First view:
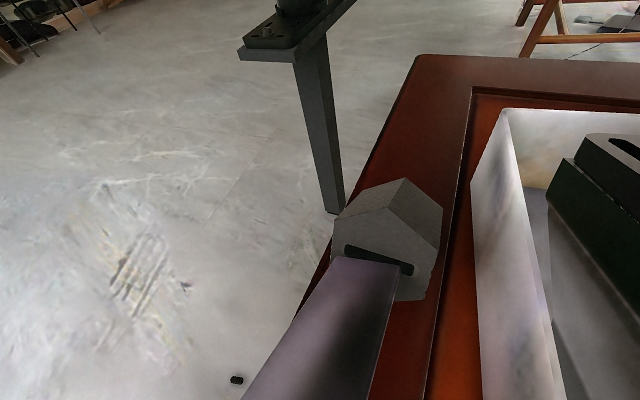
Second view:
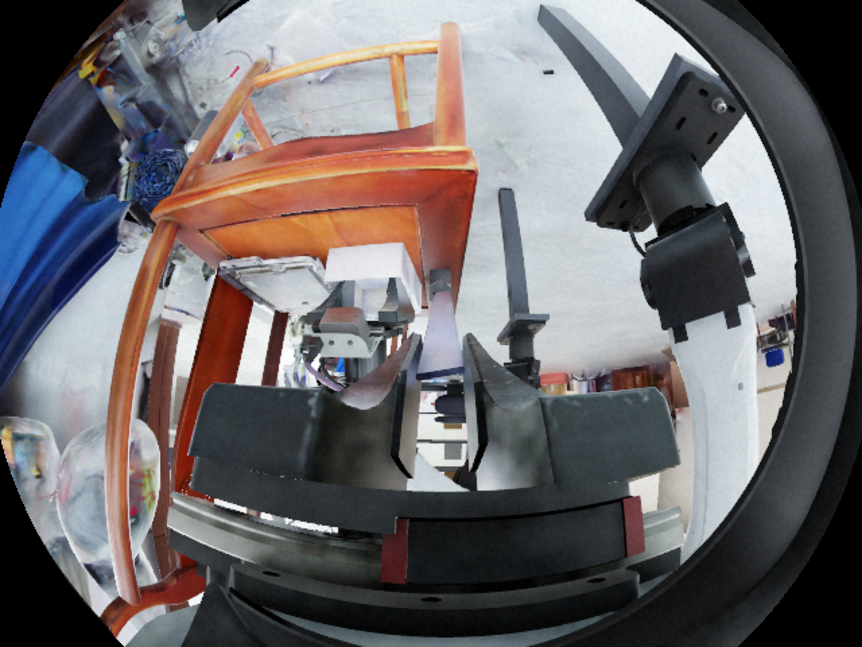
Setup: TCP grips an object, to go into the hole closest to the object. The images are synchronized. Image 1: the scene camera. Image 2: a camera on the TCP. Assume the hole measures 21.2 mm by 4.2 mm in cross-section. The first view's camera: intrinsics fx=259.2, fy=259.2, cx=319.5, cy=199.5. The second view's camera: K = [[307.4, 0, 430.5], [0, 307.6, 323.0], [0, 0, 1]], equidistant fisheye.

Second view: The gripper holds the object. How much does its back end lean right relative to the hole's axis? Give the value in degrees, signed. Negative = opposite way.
-1
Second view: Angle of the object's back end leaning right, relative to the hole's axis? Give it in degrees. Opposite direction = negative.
-1
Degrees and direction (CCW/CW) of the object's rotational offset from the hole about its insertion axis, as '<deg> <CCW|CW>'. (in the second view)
11 CCW
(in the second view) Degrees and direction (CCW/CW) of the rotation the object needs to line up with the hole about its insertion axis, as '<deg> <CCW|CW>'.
11 CW
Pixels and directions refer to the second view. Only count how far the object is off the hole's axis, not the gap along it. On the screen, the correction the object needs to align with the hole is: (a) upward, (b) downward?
(b) downward
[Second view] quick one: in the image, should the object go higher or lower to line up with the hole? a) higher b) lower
b
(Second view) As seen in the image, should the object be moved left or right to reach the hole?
Left
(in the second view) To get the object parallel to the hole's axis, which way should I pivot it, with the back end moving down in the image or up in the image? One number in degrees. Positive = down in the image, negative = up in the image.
1
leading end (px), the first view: (366, 264)
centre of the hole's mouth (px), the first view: (377, 259)
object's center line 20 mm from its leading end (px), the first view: (344, 311)
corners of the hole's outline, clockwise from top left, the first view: (345, 243), (415, 265), (412, 277), (343, 254)
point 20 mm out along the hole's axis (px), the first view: (356, 304)
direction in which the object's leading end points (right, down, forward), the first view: [0.42, -0.36, 0.84]
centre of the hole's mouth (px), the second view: (440, 294)
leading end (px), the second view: (442, 292)
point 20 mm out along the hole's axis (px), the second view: (440, 296)
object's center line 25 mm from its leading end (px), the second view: (442, 294)
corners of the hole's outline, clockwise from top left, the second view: (432, 292), (448, 292), (448, 295), (432, 295)
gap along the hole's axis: 1 mm
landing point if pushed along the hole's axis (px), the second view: (442, 292)
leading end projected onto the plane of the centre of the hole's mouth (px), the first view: (368, 261)
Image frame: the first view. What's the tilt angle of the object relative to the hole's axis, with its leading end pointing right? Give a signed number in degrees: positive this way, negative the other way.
-1
